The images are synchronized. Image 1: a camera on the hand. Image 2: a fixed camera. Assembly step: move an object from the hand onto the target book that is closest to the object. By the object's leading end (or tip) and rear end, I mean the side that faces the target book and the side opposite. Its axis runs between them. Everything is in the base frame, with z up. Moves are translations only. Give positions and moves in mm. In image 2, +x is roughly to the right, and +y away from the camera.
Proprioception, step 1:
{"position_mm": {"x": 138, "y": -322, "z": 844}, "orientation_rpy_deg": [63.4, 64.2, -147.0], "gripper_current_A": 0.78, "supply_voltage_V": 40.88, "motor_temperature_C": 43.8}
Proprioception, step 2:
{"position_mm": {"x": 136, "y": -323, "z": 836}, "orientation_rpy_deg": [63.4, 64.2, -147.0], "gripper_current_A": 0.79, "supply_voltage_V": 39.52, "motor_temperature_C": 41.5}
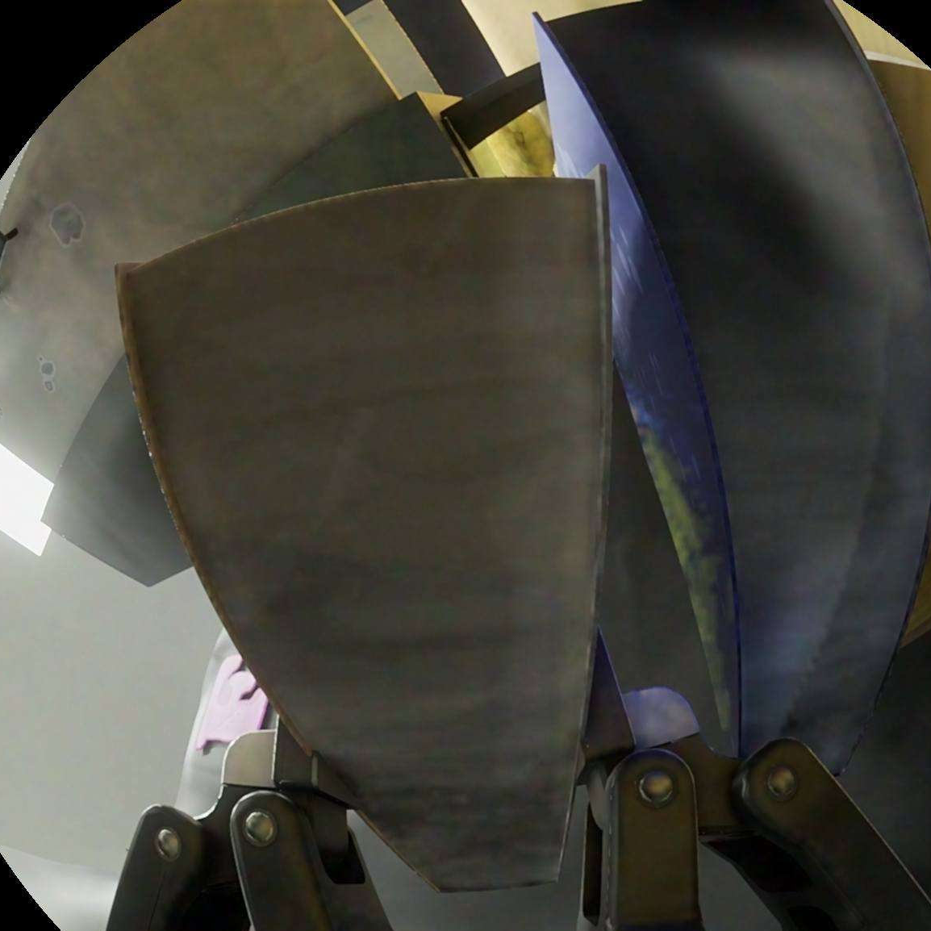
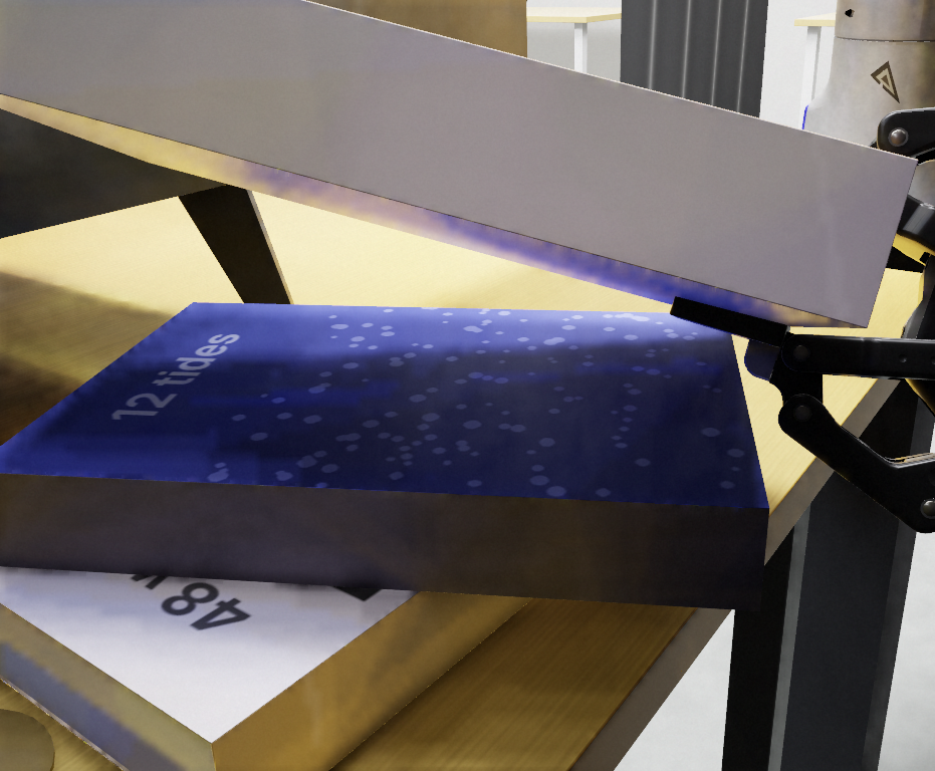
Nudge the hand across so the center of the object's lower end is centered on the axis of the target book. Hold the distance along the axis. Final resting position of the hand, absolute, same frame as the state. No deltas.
{"x": 134, "y": -308, "z": 836}
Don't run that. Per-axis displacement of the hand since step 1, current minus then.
{"x": -2, "y": -1, "z": -8}
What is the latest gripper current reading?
0.79 A
